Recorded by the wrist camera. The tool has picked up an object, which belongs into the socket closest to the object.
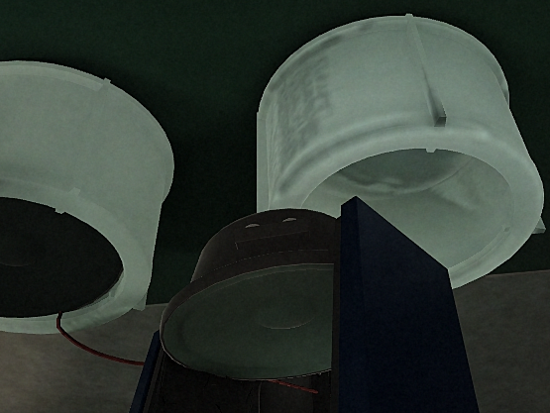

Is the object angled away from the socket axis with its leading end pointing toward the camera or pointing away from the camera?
Toward
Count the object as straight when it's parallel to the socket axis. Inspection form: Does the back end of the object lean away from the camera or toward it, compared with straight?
The back end leans 5° away from the camera.
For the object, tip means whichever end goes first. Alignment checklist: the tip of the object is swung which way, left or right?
left
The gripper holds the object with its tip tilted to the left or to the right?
The tip is tilted to the left.
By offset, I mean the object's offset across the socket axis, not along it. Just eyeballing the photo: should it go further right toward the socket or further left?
It should go further right.
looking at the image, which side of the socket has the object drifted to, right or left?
left
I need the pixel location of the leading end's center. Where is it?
[278, 247]
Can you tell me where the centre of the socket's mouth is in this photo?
[404, 227]
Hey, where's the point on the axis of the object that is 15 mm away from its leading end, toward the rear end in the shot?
[286, 309]
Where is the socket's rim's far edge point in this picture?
[405, 287]
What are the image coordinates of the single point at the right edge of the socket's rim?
[515, 215]
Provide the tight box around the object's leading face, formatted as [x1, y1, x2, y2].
[203, 202, 352, 285]
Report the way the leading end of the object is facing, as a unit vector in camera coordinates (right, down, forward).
[-0.12, -0.73, 0.67]
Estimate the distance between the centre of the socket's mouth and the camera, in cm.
14.8 cm
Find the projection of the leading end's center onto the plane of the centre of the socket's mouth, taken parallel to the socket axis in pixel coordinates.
[278, 233]
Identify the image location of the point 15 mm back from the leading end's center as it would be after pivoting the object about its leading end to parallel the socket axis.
[280, 307]
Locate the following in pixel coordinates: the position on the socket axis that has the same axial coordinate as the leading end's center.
[407, 242]
